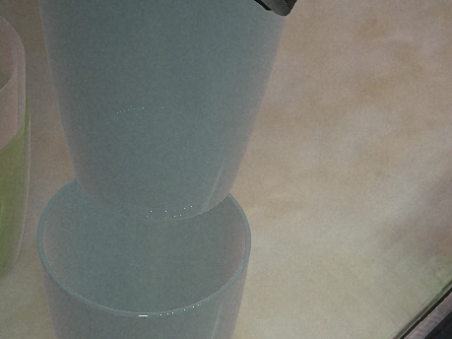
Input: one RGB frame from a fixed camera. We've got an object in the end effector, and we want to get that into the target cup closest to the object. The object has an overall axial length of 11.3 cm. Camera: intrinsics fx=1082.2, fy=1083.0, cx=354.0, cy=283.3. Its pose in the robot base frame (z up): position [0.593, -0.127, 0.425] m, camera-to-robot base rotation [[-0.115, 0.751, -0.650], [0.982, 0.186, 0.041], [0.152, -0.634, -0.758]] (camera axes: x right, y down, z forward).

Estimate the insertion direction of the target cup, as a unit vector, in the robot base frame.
[0.00, 0.00, -1.00]
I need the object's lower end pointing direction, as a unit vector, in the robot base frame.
[0.05, -0.02, -1.00]
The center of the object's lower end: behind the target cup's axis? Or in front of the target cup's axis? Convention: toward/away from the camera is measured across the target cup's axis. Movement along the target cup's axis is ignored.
Behind
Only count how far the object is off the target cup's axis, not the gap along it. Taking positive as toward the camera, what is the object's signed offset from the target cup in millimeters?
-3 mm
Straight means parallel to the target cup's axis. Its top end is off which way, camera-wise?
Away from the camera.
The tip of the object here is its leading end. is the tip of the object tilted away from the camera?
no
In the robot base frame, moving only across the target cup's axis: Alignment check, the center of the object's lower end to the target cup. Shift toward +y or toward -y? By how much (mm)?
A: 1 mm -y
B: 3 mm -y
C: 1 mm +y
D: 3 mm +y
B
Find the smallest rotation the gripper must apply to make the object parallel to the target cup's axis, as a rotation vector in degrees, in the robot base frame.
[1, 3, 0]
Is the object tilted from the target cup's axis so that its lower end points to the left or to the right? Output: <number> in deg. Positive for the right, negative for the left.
-2
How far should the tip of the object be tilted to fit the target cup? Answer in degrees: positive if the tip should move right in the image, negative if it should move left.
+2°
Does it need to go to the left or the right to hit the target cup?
left
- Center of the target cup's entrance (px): (146, 233)
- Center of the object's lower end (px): (155, 166)
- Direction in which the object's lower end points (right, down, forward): [-0.17, 0.67, 0.73]
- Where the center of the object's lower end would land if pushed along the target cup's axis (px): (154, 228)
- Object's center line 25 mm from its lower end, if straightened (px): (156, 113)
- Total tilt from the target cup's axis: 3 degrees
